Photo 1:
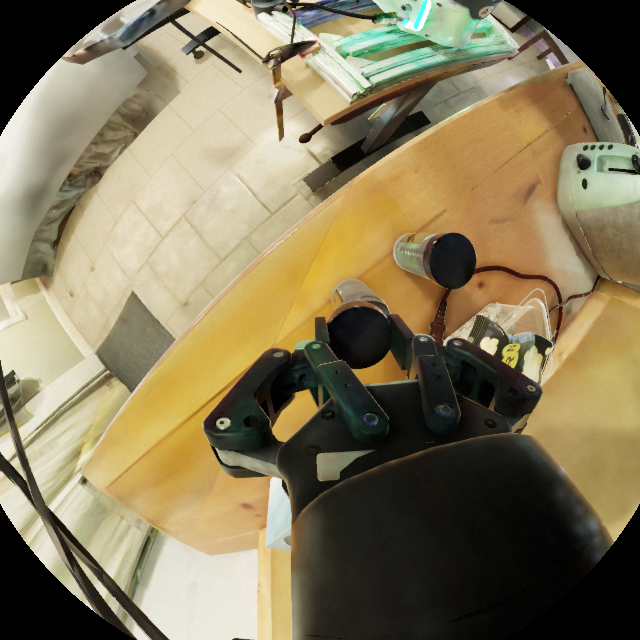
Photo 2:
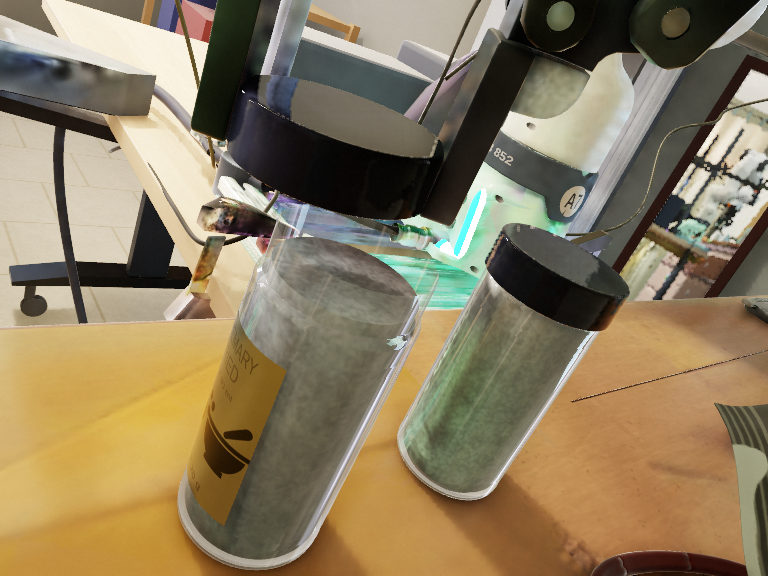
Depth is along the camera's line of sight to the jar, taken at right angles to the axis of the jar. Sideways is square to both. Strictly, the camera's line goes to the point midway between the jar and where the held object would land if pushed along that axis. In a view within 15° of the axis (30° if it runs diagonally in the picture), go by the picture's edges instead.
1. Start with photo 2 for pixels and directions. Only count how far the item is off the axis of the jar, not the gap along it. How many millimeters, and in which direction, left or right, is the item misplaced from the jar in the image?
12.5 mm, left
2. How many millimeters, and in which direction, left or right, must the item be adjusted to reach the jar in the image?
12.5 mm, right
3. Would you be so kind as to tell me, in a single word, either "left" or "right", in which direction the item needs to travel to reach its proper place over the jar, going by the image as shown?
right
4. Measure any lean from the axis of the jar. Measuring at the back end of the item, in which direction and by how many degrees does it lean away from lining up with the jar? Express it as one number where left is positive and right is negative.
+3°
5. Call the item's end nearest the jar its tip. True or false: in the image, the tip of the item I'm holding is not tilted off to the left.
True
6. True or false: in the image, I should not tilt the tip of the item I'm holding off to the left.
False
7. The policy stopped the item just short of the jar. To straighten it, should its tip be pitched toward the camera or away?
Its tip should be pitched toward the camera.
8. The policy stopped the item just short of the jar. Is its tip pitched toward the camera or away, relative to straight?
Its tip is pitched away from the camera.
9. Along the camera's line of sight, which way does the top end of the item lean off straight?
Toward the camera
